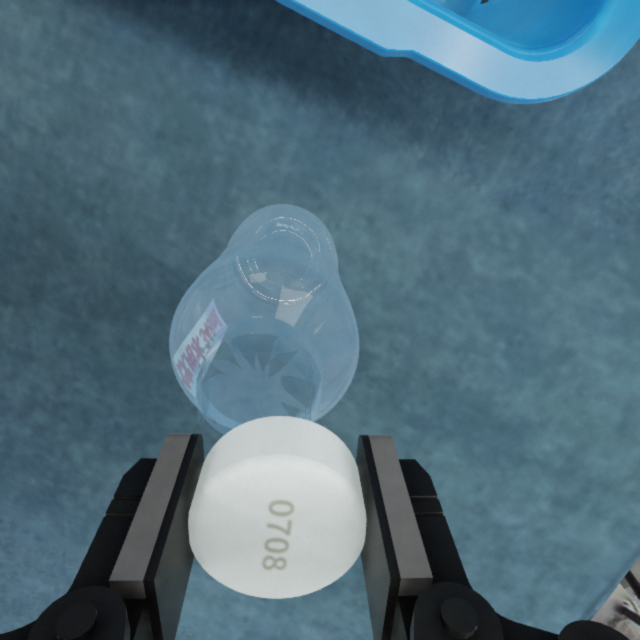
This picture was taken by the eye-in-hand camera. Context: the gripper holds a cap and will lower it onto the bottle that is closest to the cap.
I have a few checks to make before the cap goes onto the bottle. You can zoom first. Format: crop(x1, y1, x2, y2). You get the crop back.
crop(160, 290, 450, 580)
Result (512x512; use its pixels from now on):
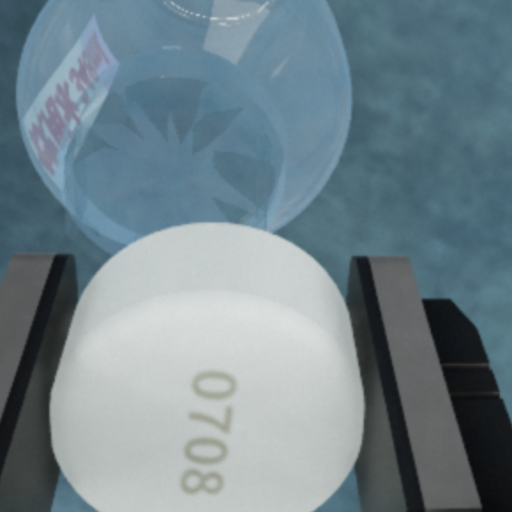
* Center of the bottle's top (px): [166, 201]
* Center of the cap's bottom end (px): [212, 336]
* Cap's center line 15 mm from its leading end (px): [208, 424]
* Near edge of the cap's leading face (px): [230, 218]
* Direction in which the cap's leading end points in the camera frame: [-0.04, -0.35, 0.94]
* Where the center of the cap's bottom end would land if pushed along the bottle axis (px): [217, 274]
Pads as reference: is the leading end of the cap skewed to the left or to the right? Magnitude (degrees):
Right, 0.2°
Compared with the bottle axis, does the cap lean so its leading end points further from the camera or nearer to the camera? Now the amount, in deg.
Nearer, 0.4°
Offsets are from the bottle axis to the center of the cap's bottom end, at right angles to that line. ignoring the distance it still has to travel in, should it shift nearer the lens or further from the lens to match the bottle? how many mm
nearer the lens, 11 mm
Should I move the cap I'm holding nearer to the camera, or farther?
I should move it nearer.
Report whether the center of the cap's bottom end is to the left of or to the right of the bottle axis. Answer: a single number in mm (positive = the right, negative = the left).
9
